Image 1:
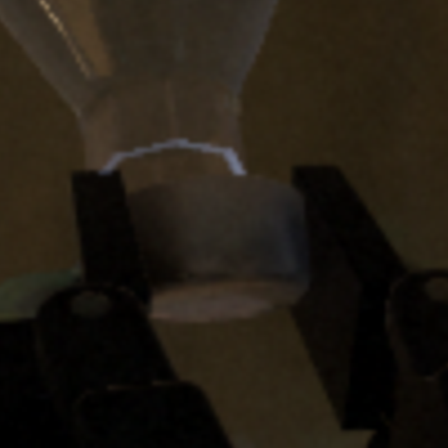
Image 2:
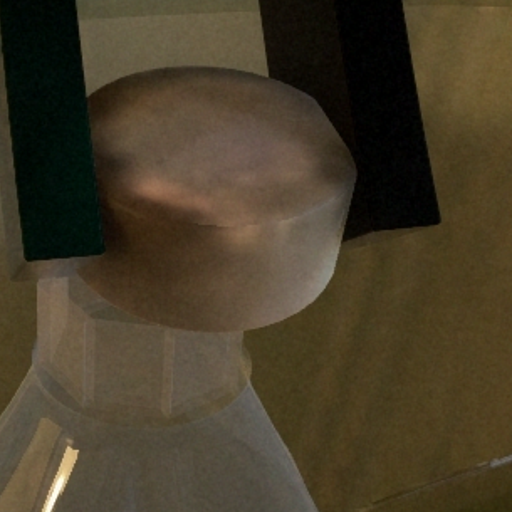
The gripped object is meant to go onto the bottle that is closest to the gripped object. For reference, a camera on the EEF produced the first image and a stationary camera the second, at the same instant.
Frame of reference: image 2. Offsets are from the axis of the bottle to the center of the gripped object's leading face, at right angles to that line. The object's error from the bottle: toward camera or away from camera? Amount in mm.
Away from camera, 1 mm.
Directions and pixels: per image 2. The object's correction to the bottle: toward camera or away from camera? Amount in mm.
Toward camera, 1 mm.
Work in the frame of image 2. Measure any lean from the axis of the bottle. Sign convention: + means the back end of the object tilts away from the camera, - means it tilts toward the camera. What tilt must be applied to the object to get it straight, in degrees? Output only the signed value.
+10
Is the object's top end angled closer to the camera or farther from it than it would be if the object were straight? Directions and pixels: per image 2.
It's angled closer to the camera.
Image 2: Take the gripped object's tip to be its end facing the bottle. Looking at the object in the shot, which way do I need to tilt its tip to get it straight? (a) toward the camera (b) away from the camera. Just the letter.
a
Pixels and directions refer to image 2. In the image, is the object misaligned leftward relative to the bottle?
No
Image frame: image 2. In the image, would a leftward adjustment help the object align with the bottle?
Yes
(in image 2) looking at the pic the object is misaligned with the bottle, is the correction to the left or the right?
to the left
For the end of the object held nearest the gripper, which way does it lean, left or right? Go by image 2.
right
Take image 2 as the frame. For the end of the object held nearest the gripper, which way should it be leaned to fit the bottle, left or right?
left
